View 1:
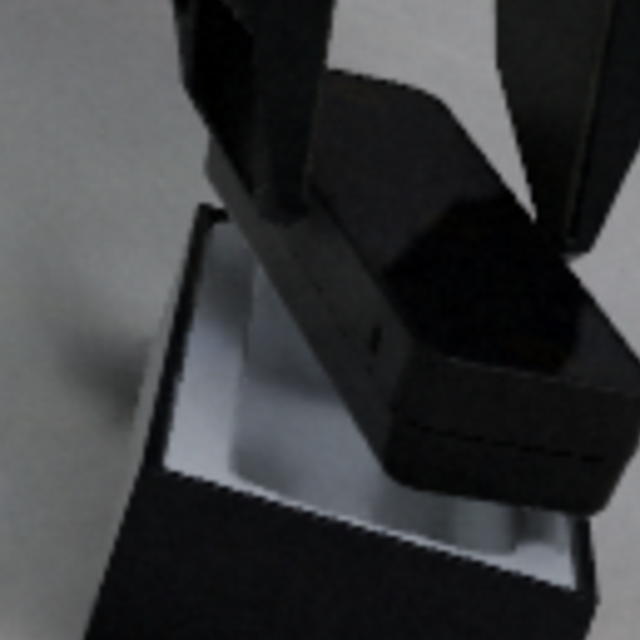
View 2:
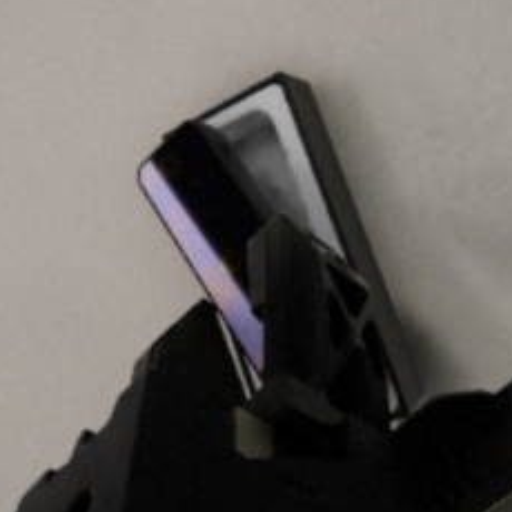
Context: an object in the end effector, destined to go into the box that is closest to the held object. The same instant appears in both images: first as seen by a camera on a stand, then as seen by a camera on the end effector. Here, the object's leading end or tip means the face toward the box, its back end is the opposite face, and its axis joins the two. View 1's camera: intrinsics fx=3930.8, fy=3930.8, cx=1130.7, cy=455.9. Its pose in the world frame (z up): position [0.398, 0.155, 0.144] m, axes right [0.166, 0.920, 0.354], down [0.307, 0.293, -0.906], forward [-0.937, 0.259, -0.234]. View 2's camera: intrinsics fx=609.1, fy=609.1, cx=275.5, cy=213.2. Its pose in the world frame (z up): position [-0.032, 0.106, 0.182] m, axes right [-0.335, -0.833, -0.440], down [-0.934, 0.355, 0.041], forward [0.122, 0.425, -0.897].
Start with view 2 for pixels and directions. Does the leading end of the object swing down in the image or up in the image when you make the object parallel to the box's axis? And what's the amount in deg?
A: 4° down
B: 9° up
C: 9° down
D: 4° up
D

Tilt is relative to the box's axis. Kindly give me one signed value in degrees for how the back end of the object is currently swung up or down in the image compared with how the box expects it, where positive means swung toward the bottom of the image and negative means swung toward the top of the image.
-4°

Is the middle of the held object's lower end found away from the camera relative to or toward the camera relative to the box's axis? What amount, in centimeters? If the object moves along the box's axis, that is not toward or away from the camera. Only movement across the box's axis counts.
toward, 0.05 cm

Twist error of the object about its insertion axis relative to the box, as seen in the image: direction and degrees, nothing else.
counterclockwise 18°

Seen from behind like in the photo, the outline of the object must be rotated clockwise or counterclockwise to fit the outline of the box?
clockwise
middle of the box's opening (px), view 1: (380, 381)
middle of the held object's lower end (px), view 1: (390, 337)
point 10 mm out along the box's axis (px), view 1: (408, 298)
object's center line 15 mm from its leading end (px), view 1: (430, 213)
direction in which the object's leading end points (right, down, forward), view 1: [-0.35, 0.89, 0.30]
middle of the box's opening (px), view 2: (274, 263)
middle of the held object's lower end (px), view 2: (267, 264)
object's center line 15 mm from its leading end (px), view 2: (242, 266)
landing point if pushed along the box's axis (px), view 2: (275, 262)
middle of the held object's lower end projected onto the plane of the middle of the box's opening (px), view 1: (375, 380)
